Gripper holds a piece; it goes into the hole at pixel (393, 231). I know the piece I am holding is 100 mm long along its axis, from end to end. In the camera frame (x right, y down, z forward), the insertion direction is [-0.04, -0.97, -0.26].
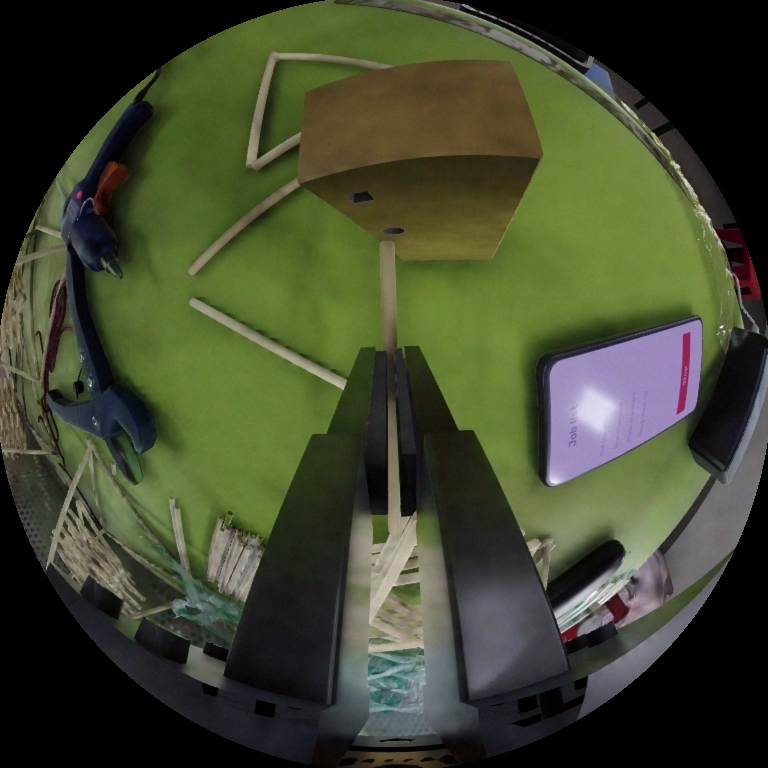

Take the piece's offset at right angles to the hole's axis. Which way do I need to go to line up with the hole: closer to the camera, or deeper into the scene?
Closer to the camera.
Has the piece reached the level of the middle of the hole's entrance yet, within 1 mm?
yes
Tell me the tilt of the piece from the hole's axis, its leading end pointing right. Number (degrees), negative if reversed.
0
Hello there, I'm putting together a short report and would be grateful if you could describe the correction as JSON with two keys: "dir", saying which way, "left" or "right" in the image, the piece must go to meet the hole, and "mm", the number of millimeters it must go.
{"dir": "right", "mm": 1.8}
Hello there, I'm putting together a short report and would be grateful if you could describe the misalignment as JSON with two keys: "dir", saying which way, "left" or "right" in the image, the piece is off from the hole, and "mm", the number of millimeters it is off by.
{"dir": "left", "mm": 1.8}
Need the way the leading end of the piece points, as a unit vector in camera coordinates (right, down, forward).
[-0.03, -0.97, -0.23]
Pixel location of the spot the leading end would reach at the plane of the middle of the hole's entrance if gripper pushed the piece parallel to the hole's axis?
(386, 241)
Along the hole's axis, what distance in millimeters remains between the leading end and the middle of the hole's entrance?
0.2 mm
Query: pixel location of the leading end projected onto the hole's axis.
(393, 231)
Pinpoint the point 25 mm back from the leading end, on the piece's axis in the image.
(389, 327)
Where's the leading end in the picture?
(386, 241)
